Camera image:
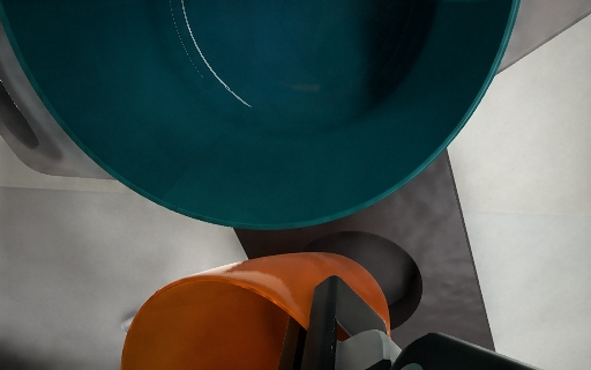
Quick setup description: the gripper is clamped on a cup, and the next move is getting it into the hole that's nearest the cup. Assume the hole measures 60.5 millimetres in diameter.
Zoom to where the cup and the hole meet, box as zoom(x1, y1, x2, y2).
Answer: zoom(180, 110, 440, 370)
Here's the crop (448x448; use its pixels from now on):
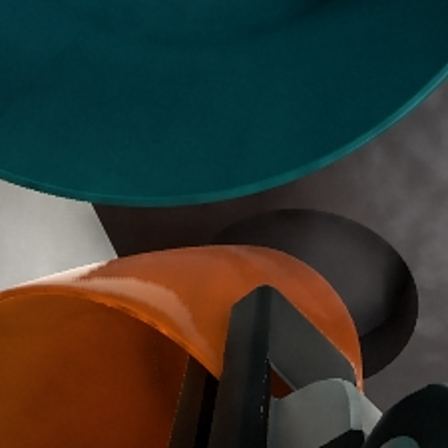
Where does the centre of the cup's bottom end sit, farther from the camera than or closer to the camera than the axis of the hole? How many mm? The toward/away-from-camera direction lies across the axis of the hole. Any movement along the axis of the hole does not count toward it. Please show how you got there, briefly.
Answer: Leading end at (260, 344), hole at (298, 306)
Gap along the axis ≈ 11.0 mm
Pushed straight in, it lands at (263, 315)
Its miss has a component of 12.1 px farther from the camera
Scale that way ≈ 2.95 px/mm
Offset = 12.1 / 2.95 = 4.1 mm
Final answer: farther, 4.1 mm
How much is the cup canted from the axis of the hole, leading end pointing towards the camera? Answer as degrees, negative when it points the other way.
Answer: -19
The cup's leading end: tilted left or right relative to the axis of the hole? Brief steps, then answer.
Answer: Leading end at (260, 344)
30 mm back along its center line: (210, 396)
If it were straight, that would be at (251, 443)
The difference has a component of 43.2 px left
At about 4.66 px/mm, that's 43.2 / 4.66 = 9.3 mm
Its tail end leans asin(9.3 / 30) = 18° that way, so its leading end points right
Final answer: right
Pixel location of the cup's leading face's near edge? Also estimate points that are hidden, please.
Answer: (277, 248)
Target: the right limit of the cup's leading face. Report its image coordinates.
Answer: (362, 368)
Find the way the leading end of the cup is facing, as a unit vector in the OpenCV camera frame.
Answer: [0.44, -0.09, 0.89]
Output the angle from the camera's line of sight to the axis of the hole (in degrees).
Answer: 40°
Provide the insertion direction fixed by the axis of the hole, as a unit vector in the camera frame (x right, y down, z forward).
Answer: [0.15, -0.44, 0.89]
